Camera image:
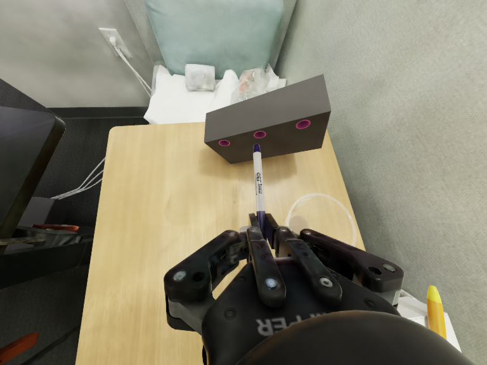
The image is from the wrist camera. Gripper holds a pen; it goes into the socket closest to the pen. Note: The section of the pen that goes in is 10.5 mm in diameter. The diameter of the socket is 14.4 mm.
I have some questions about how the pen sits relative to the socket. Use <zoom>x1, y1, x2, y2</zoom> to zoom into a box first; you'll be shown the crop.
<zoom>190, 100, 290, 200</zoom>
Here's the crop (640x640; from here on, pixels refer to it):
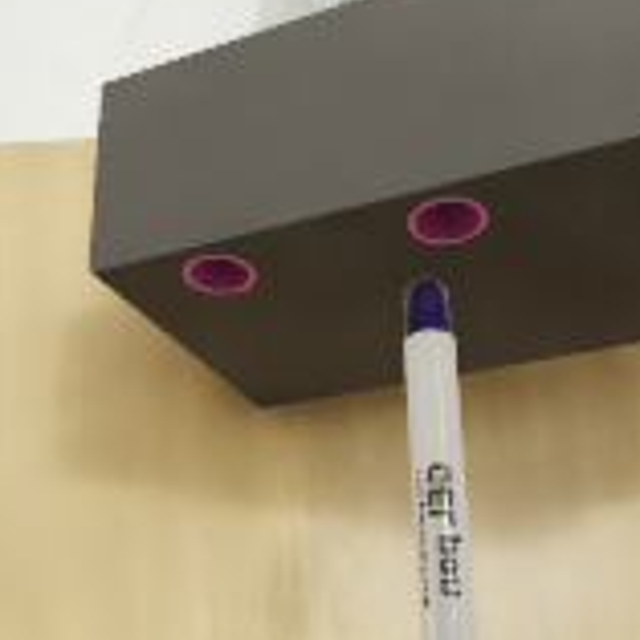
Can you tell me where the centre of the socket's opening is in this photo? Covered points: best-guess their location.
(447, 221)
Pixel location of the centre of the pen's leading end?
(425, 282)
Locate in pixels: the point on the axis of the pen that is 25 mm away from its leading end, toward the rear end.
(431, 388)
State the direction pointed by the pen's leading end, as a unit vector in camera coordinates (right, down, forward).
[-0.02, -0.95, 0.30]
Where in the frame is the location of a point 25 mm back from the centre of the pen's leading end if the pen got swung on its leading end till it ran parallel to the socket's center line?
(430, 390)
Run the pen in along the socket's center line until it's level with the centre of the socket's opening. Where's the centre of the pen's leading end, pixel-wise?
(423, 226)
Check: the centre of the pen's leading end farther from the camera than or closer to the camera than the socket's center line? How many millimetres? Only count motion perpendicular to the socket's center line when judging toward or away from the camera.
1.0 mm farther
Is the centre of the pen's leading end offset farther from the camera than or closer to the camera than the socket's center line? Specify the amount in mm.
1.0 mm farther
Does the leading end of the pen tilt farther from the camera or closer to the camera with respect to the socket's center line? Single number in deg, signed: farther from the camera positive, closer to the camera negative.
2
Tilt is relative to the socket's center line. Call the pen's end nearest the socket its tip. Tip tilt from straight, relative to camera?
2° away from the camera.
